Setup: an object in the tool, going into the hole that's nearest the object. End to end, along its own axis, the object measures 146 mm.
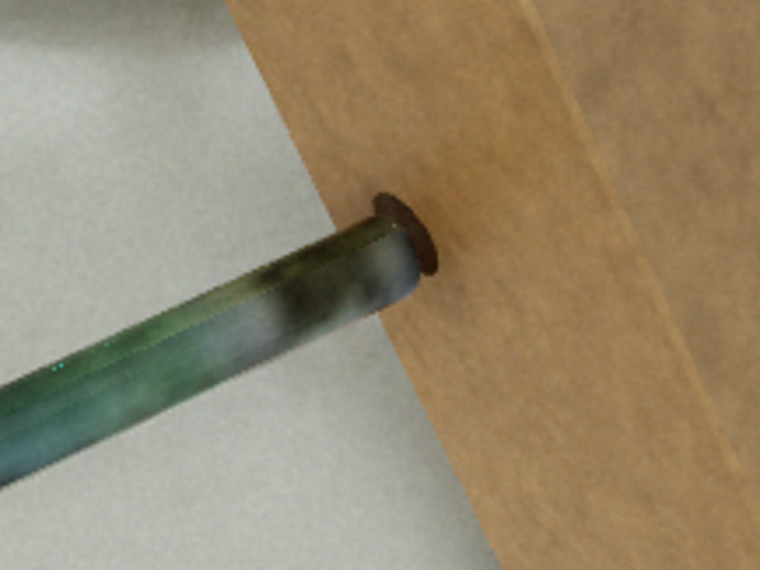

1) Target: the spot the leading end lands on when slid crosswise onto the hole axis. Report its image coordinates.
(399, 238)

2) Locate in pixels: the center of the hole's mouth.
(405, 234)

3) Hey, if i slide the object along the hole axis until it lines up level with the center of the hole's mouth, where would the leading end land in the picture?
(406, 247)

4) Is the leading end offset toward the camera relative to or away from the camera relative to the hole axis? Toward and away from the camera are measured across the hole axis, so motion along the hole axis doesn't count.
Away

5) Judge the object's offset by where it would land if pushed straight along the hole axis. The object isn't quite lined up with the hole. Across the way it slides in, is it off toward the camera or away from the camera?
away

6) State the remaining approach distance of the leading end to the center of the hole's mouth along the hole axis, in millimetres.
0.8 mm

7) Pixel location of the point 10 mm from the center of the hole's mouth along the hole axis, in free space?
(325, 291)

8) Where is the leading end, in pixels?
(400, 251)

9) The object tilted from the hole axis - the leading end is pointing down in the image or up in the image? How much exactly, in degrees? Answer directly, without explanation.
Down, 9°

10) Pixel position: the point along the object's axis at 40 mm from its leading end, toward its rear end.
(45, 417)

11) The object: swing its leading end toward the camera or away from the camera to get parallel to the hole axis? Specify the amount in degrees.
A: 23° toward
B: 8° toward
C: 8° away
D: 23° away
B

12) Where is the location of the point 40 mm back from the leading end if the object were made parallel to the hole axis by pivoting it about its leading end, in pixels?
(65, 491)

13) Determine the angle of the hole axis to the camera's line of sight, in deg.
66°
